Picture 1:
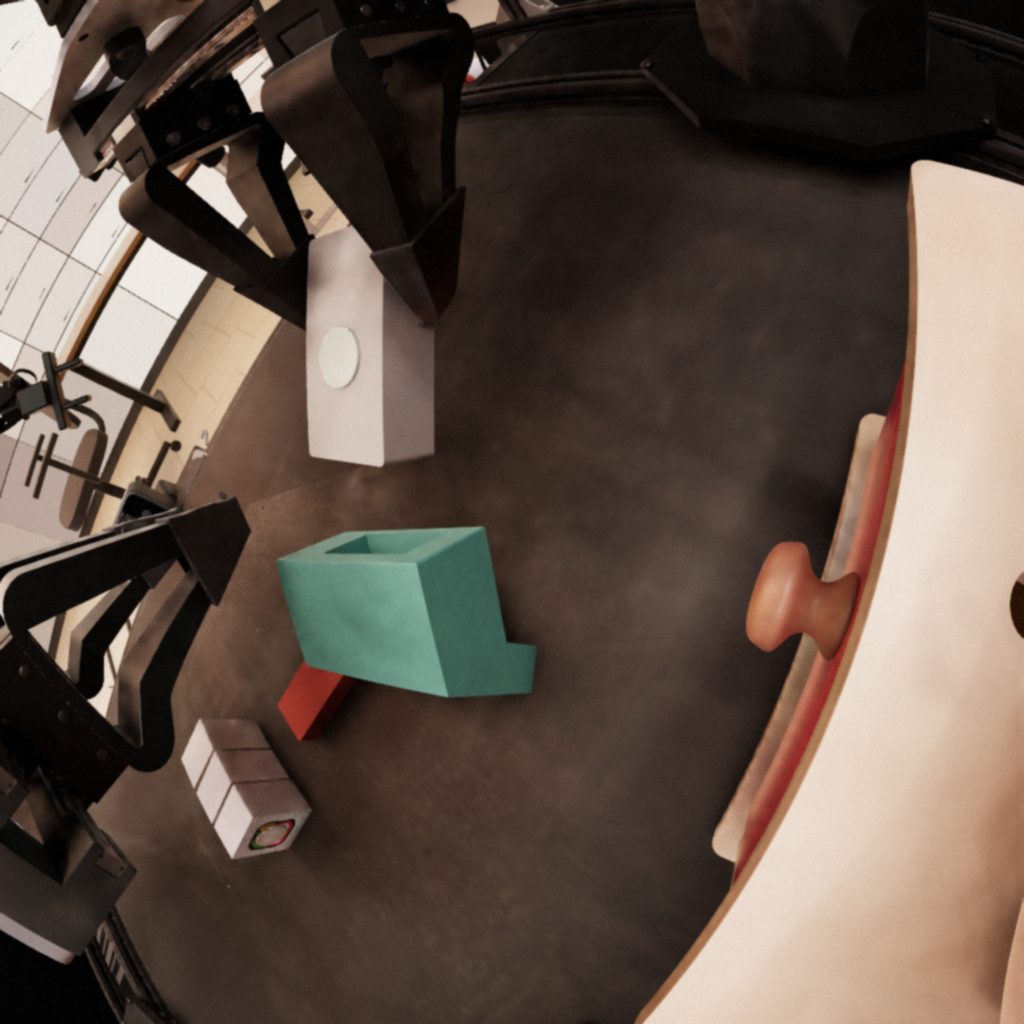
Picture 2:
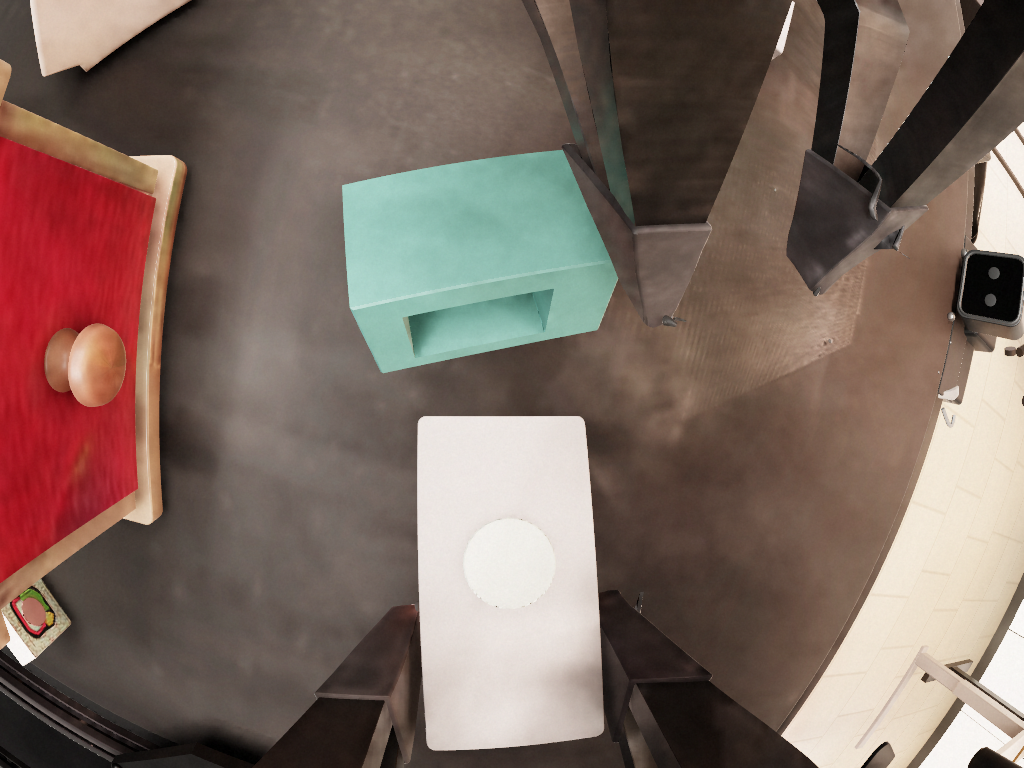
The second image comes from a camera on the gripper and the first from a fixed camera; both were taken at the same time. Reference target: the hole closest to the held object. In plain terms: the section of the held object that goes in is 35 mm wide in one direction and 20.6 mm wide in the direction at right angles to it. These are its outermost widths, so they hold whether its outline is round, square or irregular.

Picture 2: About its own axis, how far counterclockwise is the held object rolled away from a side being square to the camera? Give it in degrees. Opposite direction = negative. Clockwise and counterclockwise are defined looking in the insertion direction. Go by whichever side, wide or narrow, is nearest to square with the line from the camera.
-7

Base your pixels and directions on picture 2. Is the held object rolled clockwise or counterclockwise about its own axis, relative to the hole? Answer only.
Clockwise

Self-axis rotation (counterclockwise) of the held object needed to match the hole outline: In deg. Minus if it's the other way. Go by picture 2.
5

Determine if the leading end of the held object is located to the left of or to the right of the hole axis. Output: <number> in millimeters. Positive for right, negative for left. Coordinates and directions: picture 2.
-2

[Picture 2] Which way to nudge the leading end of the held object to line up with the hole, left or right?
Right

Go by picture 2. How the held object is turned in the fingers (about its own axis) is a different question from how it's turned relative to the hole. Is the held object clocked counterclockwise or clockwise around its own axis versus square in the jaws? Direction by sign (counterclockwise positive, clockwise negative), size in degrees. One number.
-7

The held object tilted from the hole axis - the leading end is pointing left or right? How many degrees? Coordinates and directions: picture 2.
Right, 11 degrees

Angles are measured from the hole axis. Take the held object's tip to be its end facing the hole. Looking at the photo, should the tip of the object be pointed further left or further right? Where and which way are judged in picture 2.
It should be pointed further left.
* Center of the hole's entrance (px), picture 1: (383, 543)
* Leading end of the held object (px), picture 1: (369, 456)
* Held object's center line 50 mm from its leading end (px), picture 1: (368, 290)
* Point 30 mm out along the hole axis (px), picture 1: (363, 448)
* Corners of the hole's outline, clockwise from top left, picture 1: (321, 553), (366, 534), (448, 532), (404, 553)
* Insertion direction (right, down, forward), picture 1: [0.16, 0.97, 0.20]
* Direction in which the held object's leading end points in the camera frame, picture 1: [-0.02, 0.96, 0.27]
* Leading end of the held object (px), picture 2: (497, 429)
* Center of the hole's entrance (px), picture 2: (479, 325)
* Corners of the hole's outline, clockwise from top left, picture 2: (402, 317), (554, 288), (544, 332), (415, 358)
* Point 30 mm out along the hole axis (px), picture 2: (508, 439)
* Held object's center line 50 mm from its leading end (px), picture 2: (507, 654)
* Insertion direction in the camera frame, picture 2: [-0.24, -0.90, 0.36]
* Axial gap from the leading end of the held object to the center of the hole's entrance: 27 mm
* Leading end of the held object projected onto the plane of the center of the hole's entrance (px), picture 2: (472, 326)
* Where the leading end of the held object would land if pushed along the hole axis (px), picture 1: (387, 542)

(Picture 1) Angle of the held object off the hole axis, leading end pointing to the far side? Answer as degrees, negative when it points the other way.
7

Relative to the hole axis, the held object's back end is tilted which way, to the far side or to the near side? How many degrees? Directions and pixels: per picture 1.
Near side, 7 degrees

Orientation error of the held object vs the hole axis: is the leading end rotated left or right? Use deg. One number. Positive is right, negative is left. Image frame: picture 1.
-9
